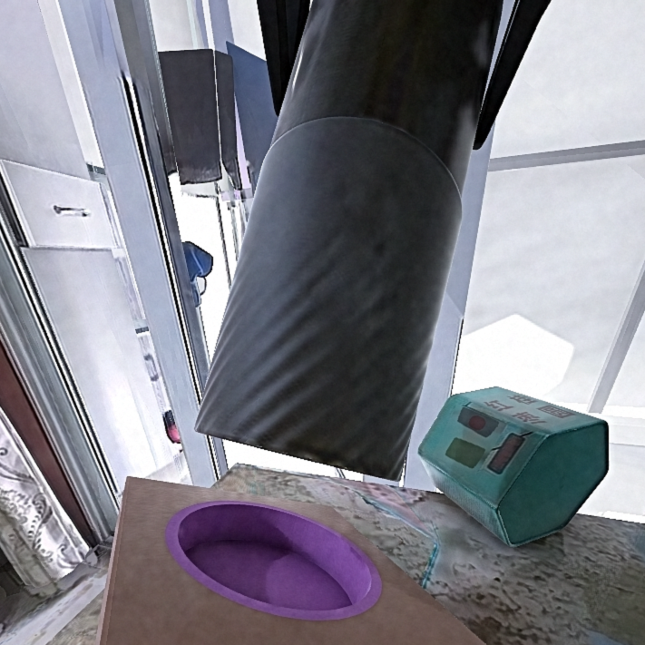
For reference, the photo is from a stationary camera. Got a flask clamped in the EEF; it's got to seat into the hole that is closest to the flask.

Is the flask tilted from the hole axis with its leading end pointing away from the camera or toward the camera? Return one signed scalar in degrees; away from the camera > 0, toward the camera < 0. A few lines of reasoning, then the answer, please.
If it were straight, the flask would be seen about 80° from end-on
It's seen about 89° from end-on
Its back end leans 89 - 80 = 9° away from the camera, so its leading end points toward the camera
Answer: -9

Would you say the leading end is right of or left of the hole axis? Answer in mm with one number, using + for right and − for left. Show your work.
Leading end at (298, 457), hole at (279, 545)
Gap along the axis ≈ 38.6 mm
Pushed straight in, it lands at (270, 544)
Its miss has a component of 8.3 px left
Scale that way ≈ 2.41 px/mm
Offset = 8.3 / 2.41 = 3.4 mm
Answer: -3.4

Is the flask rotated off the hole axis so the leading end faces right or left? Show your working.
Leading end at (298, 457)
50 mm back along its center line: (329, 332)
If it were straight, that would be at (339, 328)
The difference has a component of 8.6 px left
At about 2.66 px/mm, that's 8.6 / 2.66 = 3.2 mm
Its back end leans asin(3.2 / 50) = 4° that way, so its leading end points right
Answer: Right

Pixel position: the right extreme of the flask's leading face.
(396, 481)
